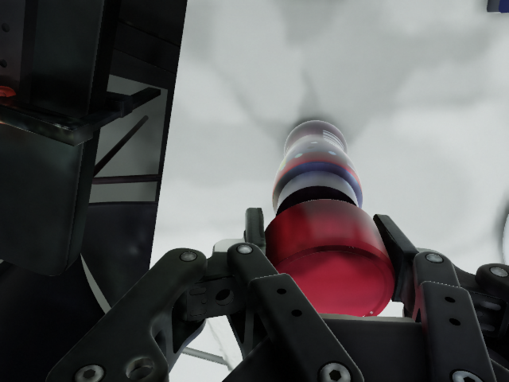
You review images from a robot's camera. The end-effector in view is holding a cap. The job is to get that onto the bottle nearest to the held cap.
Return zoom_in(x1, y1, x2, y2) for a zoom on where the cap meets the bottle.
zoom_in(190, 130, 400, 340)
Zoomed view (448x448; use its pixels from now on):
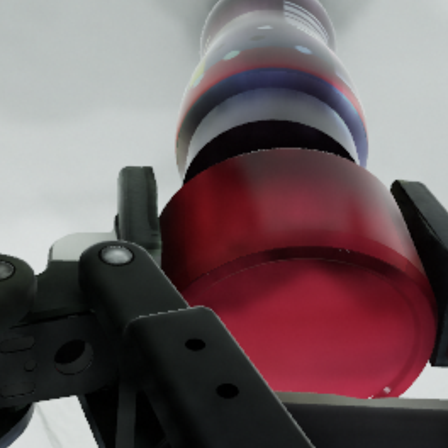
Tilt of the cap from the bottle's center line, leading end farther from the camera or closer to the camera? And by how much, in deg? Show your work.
If it were straight, the cap would be seen about 34° from end-on
It's seen about 42° from end-on
Its tail end leans 42 - 34 = 8° farther from the camera, so its leading end points closer to the camera
So: 8 degrees closer
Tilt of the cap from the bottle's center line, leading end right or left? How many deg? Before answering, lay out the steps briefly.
Leading end at (274, 248)
20 mm back along its center line: (286, 320)
If it were straight, that would be at (278, 310)
The difference has a component of 7.9 px right
At about 5.49 px/mm, that's 7.9 / 5.49 = 1.4 mm
Its tail end leans asin(1.4 / 20) = 4° that way, so its leading end points left
So: 4 degrees left
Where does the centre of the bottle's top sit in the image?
(272, 202)
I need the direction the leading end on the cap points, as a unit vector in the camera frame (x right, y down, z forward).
[0.04, -0.54, 0.84]
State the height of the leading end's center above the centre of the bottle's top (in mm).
18.5
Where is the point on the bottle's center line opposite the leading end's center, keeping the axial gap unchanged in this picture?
(274, 248)
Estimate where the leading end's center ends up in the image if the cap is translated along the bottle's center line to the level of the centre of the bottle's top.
(272, 202)
